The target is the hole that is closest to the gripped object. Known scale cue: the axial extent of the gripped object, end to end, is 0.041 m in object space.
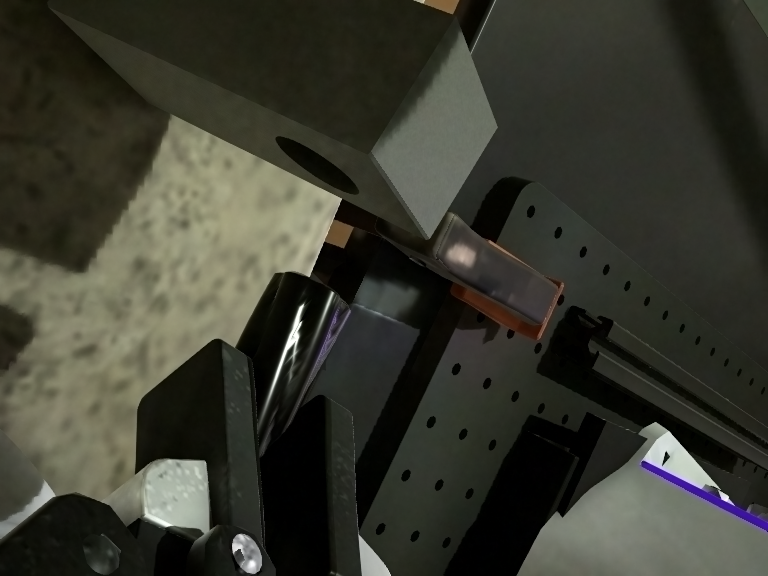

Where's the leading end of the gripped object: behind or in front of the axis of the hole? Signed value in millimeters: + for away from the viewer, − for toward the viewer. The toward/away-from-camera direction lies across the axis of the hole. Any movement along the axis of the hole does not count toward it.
2.0
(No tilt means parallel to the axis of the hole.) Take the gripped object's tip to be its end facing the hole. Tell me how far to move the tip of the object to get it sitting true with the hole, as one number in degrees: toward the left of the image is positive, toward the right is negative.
-3°
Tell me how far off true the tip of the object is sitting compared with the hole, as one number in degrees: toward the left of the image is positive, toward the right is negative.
3°
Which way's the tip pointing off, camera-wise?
Away from the camera.
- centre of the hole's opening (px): (317, 166)
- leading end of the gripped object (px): (314, 289)
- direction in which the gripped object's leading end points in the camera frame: [0.43, -0.85, 0.30]
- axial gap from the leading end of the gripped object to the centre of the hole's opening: 19.2 mm
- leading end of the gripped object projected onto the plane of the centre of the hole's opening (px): (369, 201)
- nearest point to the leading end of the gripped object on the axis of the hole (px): (261, 254)
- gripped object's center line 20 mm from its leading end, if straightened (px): (255, 383)
